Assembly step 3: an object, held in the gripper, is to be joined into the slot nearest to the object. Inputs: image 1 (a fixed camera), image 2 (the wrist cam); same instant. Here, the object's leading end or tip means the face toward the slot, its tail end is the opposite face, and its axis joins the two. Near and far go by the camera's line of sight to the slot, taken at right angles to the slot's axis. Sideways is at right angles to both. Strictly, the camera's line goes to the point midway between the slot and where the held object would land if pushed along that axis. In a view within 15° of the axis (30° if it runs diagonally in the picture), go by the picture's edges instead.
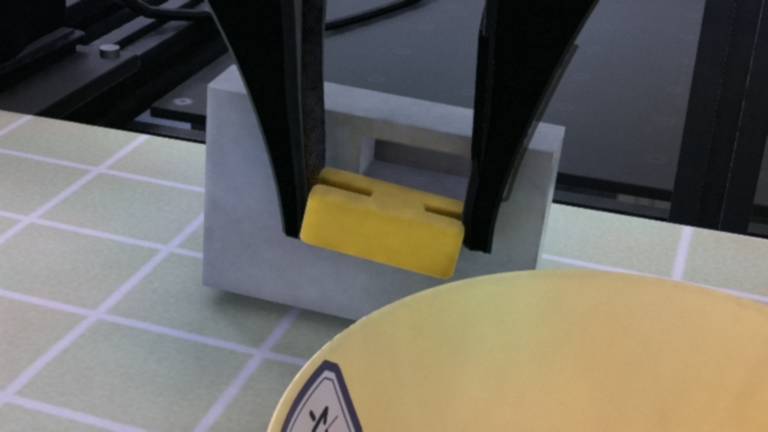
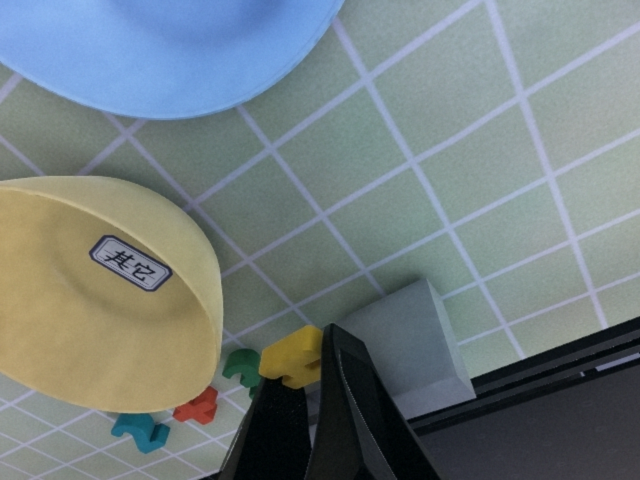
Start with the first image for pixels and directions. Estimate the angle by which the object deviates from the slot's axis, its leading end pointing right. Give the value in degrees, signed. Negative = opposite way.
-5
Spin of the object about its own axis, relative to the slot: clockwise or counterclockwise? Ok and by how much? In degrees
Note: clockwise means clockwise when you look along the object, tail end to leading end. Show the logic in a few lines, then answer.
Across its leading end, its midline runs from (320, 187) to (461, 224)
Matched to the slot, that would run from (318, 195) to (463, 216)
So it's rolled about 7° clockwise
Answer: Clockwise, 7°
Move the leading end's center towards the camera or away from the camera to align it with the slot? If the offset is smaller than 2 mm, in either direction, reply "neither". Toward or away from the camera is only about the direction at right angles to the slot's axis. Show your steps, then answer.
The first image: leading end at (390, 205), slot at (430, 172)
The second image: leading end at (321, 367), slot at (333, 395)
Let g be the gap along the axis, d the offset away from the first image's camera, and s the offset to the right in the first image
s ≈ -3.9 mm
In the first image it looks 11.1 mm out along the axis: 0.44 g + 0.9 d + 0.01 s = 11.1
In the second image it looks 10.7 mm out along the axis: 0.74 g + 0.26 d + 0.62 s = 10.7
Solving: g = 16.2 mm, d = 4.5 mm
Answer: Towards
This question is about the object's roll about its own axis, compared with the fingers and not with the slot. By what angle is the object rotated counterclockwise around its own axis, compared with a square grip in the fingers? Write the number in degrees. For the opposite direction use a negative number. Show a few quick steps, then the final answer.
Across its leading end, its midline runs from (320, 187) to (461, 224)
Square in the fingers, that would run from (318, 200) to (463, 210)
So it's rolled about 11° clockwise
Answer: -11
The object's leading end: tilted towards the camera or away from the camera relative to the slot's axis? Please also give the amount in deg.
Away, 11°
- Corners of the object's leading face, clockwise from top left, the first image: (325, 164), (467, 201), (455, 245), (315, 209)
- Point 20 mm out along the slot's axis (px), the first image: (410, 206)
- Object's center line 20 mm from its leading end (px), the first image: (382, 234)
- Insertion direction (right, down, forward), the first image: [0.26, -0.42, 0.87]
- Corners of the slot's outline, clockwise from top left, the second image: (305, 394), (363, 371), (365, 395), (303, 418)
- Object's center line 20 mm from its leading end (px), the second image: (286, 351)
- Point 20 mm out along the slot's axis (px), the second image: (305, 372)
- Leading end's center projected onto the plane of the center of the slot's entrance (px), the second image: (342, 386)
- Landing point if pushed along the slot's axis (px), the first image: (407, 178)
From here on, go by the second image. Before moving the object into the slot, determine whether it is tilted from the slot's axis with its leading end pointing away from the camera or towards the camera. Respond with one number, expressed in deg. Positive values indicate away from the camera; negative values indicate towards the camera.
0
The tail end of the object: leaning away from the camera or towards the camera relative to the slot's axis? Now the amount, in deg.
0°
